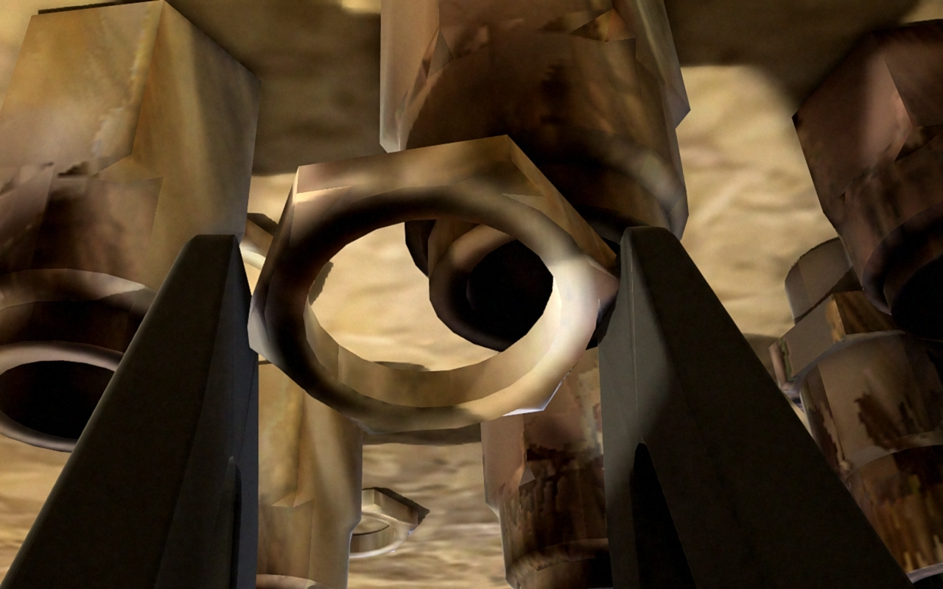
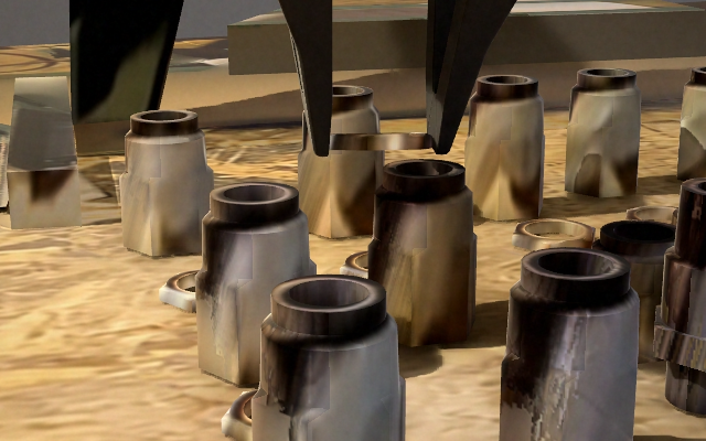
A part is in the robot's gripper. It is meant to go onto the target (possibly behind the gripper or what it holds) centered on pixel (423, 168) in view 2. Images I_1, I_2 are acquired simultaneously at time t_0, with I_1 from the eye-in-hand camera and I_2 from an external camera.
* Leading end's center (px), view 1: (431, 285)
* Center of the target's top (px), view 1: (552, 287)
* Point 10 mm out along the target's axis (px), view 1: (564, 387)
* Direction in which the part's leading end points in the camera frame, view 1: [-0.07, -0.67, 0.74]
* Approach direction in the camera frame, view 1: [-0.05, -0.80, 0.60]
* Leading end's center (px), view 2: (379, 149)
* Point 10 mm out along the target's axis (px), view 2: (424, 130)
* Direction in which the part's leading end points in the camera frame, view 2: [0.01, 1.00, 0.08]
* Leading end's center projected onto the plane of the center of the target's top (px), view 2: (379, 164)
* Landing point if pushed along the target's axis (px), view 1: (430, 244)
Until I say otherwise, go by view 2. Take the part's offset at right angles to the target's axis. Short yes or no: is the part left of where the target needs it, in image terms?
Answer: Yes
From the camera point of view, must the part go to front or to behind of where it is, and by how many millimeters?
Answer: To front, 4 mm
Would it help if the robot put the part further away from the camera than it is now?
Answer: No
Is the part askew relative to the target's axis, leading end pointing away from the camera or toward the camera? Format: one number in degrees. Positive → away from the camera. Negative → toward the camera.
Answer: -12
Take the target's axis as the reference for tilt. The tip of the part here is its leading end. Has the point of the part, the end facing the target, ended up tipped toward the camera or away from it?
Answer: Toward the camera
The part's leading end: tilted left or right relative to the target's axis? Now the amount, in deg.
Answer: Right, 1 degree
